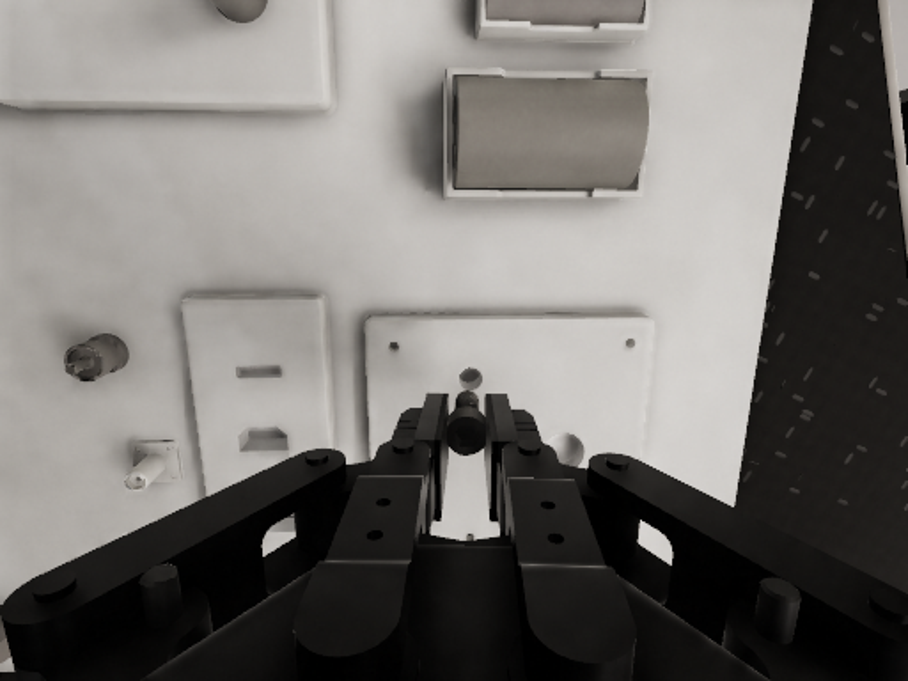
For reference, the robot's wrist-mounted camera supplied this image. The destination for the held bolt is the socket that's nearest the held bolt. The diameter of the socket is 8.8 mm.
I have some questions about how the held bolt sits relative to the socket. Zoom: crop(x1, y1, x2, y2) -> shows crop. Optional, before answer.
crop(370, 320, 550, 500)
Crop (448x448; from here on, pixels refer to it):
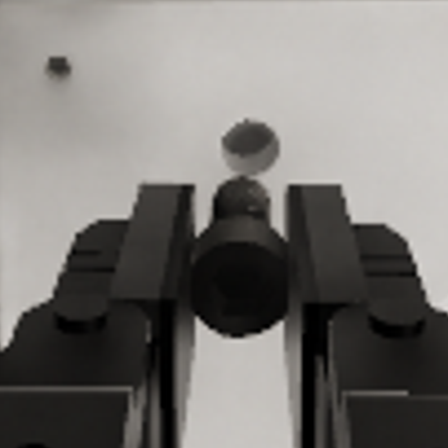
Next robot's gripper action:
Tilt the held bolt's rear end 5° to the right, pivoting on its leading end. Move the held bolt 3.2 mm to the right and 0.9 mm toward the viewer. Then push it straight in.
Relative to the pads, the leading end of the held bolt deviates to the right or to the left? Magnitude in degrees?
0°
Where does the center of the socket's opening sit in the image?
(249, 148)
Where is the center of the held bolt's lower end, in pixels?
(241, 203)
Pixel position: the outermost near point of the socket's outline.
(243, 121)
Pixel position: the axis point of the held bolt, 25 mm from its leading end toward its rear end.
(240, 278)
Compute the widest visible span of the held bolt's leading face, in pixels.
60 px
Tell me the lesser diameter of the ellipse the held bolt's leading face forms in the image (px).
55 px
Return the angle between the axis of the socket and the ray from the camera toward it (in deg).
19°
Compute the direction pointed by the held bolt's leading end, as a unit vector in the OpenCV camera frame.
[0.03, -0.25, 0.97]
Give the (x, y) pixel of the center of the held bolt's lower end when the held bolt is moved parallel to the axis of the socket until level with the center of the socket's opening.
(231, 159)
